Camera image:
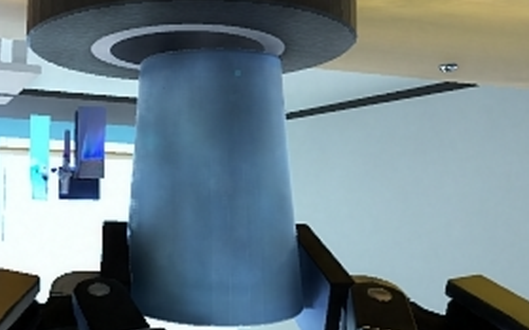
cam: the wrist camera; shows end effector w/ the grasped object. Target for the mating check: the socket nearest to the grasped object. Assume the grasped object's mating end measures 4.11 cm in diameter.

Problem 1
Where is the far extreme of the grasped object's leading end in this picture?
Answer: [207, 70]
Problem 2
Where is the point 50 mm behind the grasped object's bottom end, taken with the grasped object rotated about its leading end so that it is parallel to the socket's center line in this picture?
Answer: [207, 244]
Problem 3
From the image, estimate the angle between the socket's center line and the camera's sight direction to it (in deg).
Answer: 76°
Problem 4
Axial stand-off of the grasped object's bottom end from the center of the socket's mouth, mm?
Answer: 1.9 mm
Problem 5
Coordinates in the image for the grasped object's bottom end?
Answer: [209, 60]
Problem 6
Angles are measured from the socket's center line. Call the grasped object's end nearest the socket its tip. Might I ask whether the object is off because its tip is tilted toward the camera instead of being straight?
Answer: Yes
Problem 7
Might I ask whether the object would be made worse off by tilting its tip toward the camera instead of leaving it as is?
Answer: Yes
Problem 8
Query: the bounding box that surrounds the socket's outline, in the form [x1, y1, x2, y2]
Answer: [110, 30, 264, 68]
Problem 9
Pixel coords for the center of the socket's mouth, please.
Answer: [186, 52]
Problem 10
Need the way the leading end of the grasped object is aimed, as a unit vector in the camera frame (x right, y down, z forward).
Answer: [0.00, -1.00, 0.01]
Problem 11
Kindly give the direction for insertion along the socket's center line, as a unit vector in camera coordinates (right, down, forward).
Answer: [0.02, -1.00, 0.08]
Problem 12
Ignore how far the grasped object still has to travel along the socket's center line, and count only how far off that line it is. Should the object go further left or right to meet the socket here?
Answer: left
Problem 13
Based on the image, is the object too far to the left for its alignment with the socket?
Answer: No
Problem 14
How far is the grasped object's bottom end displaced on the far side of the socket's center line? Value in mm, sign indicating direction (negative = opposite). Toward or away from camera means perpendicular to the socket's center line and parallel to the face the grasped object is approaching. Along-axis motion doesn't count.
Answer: 2.0
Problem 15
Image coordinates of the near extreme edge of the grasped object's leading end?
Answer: [210, 47]
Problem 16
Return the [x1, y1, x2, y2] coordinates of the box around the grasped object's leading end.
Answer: [140, 47, 281, 70]
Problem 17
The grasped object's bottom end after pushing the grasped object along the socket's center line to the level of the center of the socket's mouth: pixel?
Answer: [209, 53]
